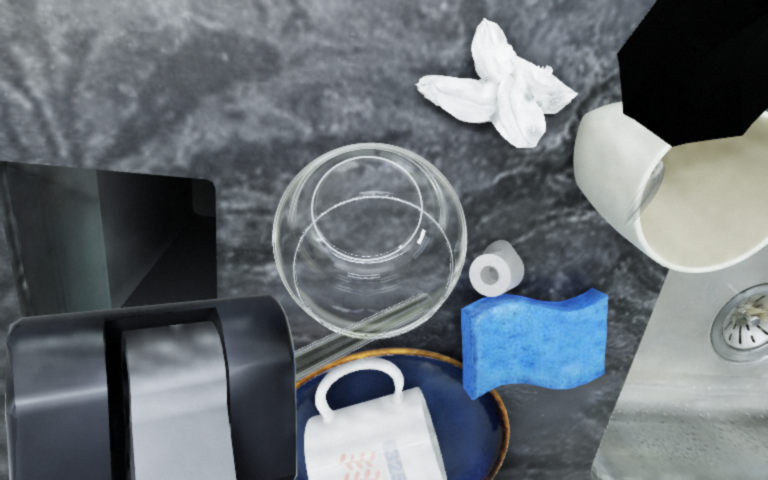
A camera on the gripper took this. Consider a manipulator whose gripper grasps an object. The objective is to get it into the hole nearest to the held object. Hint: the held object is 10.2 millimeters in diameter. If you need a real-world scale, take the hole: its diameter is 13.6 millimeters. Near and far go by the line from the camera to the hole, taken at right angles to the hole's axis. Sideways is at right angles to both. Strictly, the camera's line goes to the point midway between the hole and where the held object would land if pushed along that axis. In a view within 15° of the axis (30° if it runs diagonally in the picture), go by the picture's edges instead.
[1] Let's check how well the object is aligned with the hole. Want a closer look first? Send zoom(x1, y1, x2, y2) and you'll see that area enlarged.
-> zoom(370, 230, 540, 400)
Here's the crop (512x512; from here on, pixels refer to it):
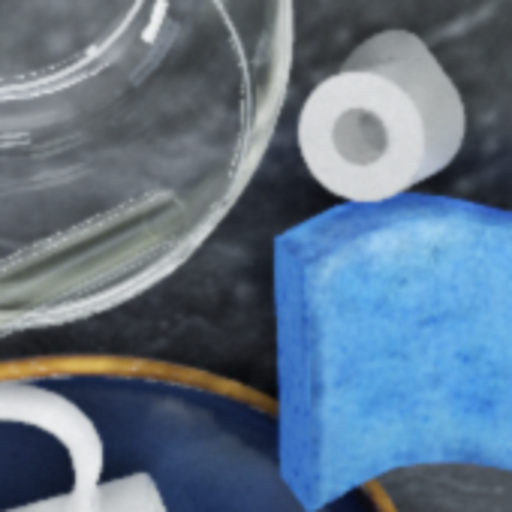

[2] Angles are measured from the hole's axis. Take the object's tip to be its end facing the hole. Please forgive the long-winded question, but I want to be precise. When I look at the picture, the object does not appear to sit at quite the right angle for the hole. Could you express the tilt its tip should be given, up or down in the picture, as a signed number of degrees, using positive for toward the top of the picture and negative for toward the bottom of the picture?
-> -2°

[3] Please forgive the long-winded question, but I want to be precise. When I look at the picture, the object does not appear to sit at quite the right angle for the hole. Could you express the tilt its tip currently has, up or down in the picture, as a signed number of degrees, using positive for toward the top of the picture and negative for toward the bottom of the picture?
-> +2°

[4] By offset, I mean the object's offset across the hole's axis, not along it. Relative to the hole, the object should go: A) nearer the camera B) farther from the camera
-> A
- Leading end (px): (166, 216)
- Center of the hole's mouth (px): (359, 136)
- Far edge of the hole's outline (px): (334, 147)
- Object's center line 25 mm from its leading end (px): (98, 249)
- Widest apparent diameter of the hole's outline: 59 px
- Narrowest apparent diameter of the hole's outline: 54 px
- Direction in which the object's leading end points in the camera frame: [0.52, -0.12, 0.85]
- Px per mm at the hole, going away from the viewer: 4.0
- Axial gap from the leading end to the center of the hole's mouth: 94 mm
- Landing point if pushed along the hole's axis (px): (352, 139)
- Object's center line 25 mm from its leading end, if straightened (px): (97, 244)
